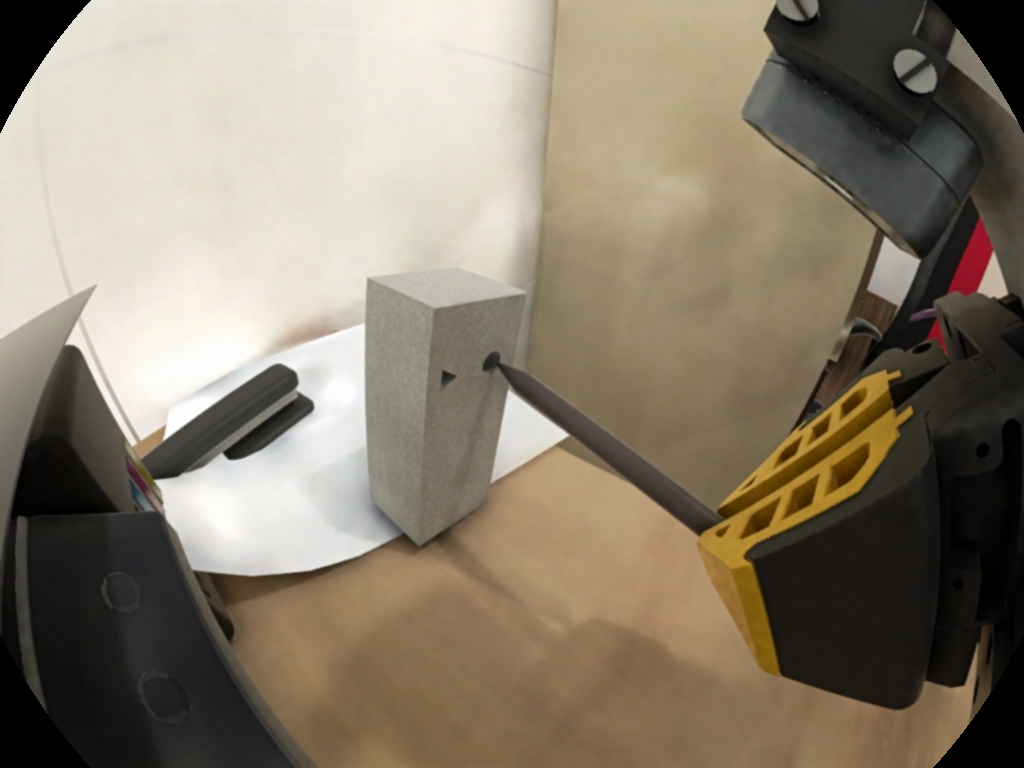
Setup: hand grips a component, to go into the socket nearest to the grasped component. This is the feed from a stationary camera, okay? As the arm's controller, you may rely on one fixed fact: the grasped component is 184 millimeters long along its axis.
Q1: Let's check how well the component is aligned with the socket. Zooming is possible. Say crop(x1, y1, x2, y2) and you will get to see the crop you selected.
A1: crop(460, 310, 570, 420)
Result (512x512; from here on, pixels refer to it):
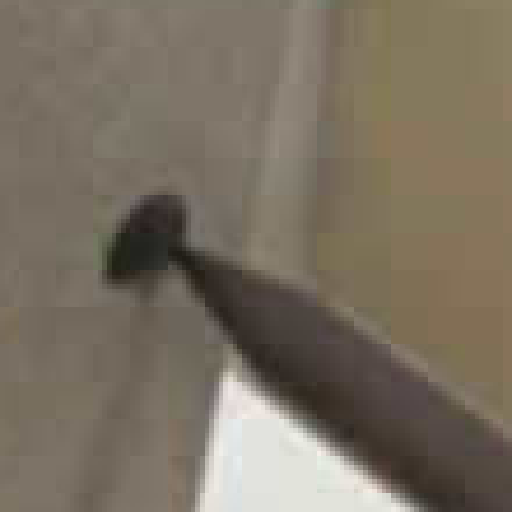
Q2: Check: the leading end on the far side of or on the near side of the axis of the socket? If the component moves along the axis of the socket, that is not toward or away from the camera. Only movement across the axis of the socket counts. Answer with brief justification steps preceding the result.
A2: Leading end at (168, 245), socket at (146, 249)
Gap along the axis ≈ 0.2 mm
Pushed straight in, it lands at (166, 244)
Its miss has a component of 14.8 px to the far side
Scale that way ≈ 6.97 px/mm
Offset = 14.8 / 6.97 = 2.1 mm
Answer: far side
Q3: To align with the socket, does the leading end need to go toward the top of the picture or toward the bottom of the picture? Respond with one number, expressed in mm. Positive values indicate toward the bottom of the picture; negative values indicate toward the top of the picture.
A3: 1.1
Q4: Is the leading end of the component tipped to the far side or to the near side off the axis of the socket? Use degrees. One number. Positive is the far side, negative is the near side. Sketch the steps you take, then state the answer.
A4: If it were straight, the component would be seen about 57° from end-on
It's seen about 53° from end-on
Its tail end leans 57 - 53 = 4° to the near side, so its leading end points to the far side
Answer: 4
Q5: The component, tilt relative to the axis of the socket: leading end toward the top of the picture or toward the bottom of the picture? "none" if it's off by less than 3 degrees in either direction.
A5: up
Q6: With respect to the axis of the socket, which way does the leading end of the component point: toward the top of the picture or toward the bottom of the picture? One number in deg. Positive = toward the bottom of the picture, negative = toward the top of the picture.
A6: -8
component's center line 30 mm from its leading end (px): (437, 450)
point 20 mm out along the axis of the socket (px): (347, 355)
